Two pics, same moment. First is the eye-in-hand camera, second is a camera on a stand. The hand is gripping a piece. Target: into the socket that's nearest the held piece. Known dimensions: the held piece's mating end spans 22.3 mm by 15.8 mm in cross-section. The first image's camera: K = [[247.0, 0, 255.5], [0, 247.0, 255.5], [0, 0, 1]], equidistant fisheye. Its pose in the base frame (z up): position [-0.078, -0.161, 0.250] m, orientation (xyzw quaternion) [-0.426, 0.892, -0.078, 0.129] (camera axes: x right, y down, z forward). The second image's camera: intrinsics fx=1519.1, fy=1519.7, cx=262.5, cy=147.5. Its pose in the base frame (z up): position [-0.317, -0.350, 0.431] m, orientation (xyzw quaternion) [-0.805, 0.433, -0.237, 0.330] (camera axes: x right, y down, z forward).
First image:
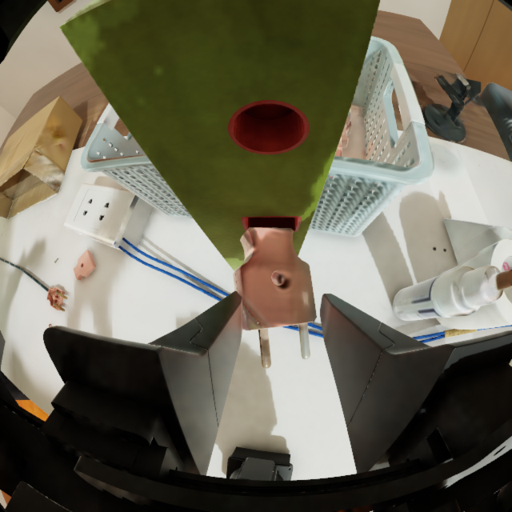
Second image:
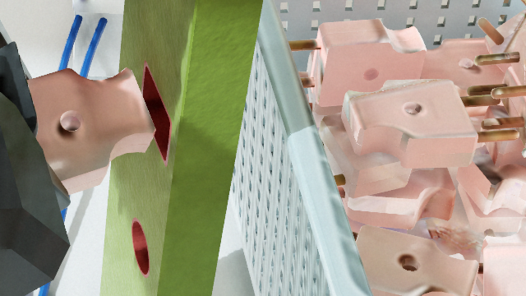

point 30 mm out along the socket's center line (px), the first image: (271, 290)
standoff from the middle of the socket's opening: 3.7 mm
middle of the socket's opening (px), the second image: (155, 113)

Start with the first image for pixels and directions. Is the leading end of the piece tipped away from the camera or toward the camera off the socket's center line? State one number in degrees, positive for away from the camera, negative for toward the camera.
0.4

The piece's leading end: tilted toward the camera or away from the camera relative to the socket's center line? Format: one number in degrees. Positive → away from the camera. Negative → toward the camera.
0.4
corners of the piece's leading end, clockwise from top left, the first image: (246, 225), (294, 226), (281, 237), (238, 238)

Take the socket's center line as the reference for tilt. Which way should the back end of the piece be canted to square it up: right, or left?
It should be canted left.
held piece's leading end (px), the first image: (265, 232)

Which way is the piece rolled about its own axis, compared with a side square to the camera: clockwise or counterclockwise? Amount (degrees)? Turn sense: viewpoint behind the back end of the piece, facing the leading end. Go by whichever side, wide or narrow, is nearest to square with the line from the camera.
clockwise, 21.1°

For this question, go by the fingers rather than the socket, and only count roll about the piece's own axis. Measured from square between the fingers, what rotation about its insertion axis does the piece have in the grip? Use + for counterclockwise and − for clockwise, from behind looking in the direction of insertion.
-17.5°

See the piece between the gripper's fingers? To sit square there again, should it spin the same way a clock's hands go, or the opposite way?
It should spin the opposite way to a clock's hands, by 17.5°.
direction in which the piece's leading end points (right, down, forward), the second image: [0.88, -0.25, 0.39]
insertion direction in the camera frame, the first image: [0.01, -0.97, 0.25]
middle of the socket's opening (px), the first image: (271, 224)
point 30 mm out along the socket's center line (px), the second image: (53, 130)

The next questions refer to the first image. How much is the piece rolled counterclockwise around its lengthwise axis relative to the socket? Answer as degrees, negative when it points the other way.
-20.2

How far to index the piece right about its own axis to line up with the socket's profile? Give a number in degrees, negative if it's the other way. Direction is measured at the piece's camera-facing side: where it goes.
-20.2
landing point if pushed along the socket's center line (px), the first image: (265, 224)
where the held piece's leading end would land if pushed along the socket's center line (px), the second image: (153, 106)
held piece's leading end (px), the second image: (140, 108)
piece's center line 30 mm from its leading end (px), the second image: (41, 135)

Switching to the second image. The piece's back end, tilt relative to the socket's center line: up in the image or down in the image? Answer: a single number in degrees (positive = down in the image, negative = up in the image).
5.0

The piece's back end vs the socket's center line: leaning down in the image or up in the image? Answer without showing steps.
down
